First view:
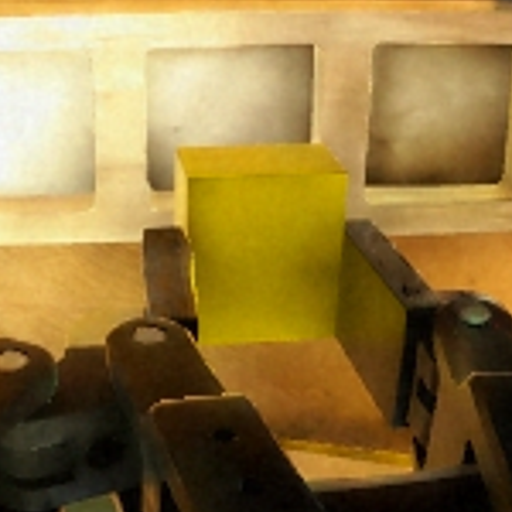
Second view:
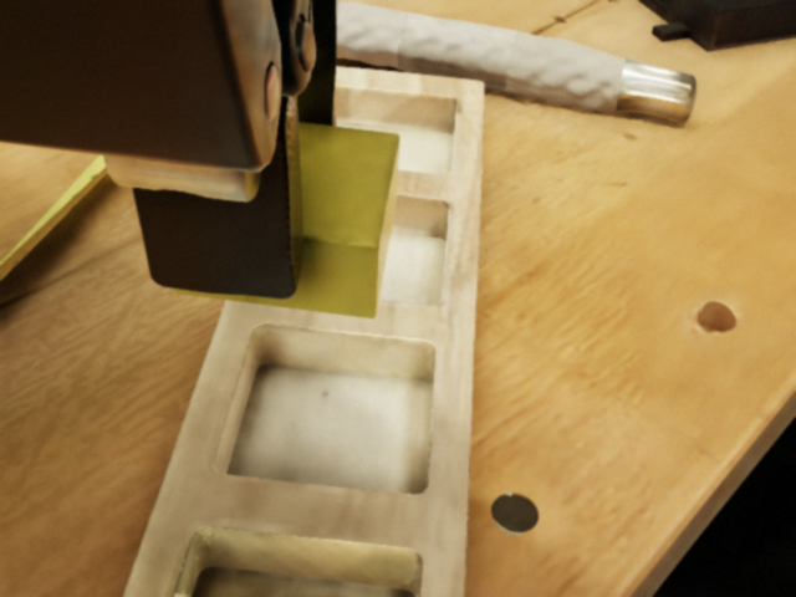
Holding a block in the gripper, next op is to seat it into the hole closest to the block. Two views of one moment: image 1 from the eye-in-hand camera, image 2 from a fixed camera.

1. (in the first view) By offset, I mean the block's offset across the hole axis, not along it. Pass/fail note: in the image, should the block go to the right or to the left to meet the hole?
To the right

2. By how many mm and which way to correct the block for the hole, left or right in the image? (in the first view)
2.8 mm right

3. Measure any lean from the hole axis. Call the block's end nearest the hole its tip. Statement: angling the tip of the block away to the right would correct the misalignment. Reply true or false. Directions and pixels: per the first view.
true

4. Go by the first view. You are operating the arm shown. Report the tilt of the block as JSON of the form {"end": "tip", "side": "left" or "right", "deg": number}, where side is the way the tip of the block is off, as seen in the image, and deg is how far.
{"end": "tip", "side": "left", "deg": 4}

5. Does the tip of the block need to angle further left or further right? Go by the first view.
Further right

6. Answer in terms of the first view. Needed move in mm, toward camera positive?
7.6 mm
